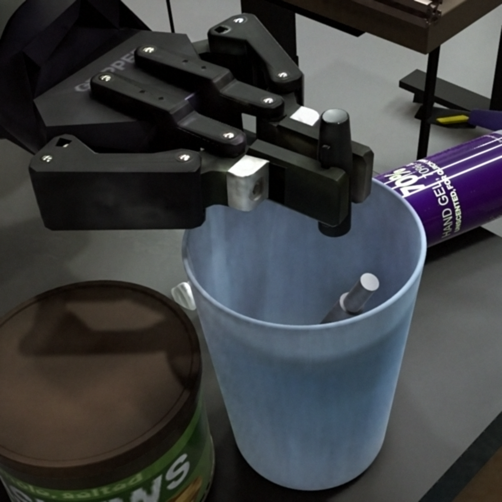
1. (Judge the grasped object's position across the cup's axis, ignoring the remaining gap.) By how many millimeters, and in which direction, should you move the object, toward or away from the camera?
3.2 mm toward the camera
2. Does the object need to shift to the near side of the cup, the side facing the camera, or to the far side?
near
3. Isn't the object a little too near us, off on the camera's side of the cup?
No
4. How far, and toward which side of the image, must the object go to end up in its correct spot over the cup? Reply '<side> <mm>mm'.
left 11.9mm
